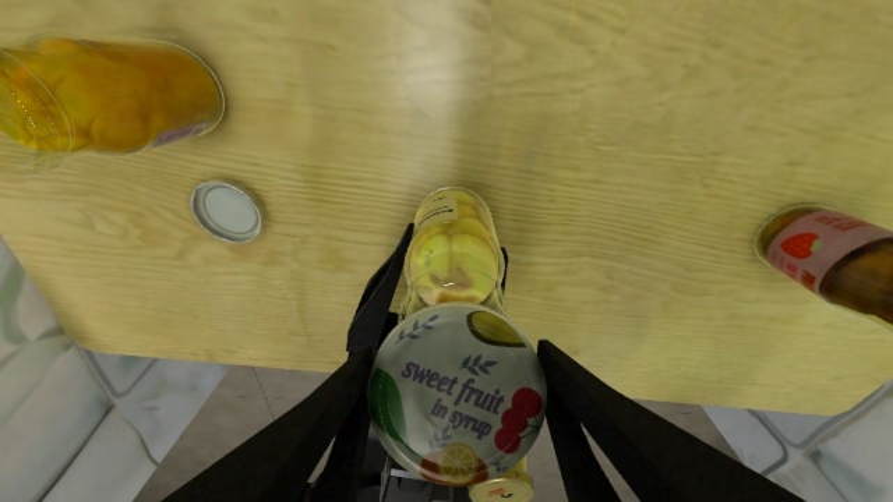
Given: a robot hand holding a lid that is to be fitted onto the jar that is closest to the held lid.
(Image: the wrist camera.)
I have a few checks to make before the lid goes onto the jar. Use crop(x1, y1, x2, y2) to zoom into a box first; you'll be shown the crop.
crop(250, 142, 610, 502)
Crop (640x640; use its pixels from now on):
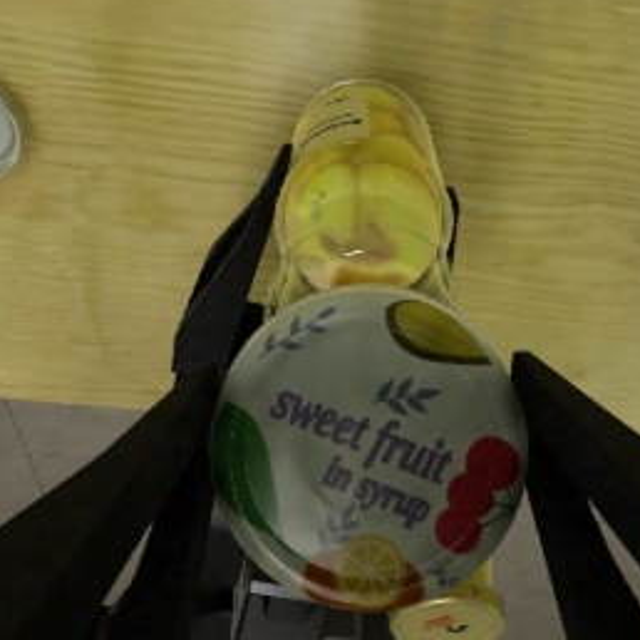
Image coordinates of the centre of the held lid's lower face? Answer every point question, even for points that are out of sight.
[367, 434]
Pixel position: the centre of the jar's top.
[364, 331]
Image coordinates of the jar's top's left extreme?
[264, 332]
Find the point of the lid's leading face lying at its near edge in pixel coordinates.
[364, 282]
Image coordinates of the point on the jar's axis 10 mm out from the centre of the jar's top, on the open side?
[365, 360]
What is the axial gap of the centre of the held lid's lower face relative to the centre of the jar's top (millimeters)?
39.5
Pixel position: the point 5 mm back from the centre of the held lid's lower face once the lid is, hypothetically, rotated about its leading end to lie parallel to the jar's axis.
[368, 458]
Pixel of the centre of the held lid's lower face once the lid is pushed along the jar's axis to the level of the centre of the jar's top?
[365, 298]
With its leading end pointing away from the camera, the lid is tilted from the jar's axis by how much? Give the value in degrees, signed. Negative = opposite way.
31
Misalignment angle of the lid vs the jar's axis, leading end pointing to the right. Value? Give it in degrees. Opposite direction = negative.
0
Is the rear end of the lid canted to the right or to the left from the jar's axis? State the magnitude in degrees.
0°
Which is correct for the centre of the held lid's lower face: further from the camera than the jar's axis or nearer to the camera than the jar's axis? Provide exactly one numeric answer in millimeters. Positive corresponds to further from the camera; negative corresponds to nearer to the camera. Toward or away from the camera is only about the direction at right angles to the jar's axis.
-11.6
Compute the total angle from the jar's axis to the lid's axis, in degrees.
31
